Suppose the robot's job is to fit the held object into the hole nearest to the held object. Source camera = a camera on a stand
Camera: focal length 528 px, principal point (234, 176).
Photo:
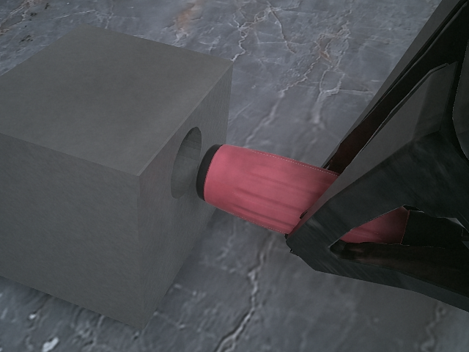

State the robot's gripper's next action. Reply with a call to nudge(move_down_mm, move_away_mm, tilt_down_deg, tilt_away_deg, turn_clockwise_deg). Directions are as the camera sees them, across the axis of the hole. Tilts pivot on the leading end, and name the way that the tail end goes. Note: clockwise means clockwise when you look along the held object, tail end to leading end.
nudge(-0.3, -0.2, -1, 1, 0)
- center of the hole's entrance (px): (186, 163)
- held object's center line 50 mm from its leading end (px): (357, 218)
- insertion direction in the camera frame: [-0.94, -0.28, 0.21]
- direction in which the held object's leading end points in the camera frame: [-0.93, -0.29, 0.24]
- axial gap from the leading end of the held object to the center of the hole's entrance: 5.9 mm
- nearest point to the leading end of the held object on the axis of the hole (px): (203, 168)
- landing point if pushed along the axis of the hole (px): (186, 164)
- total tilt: 2°
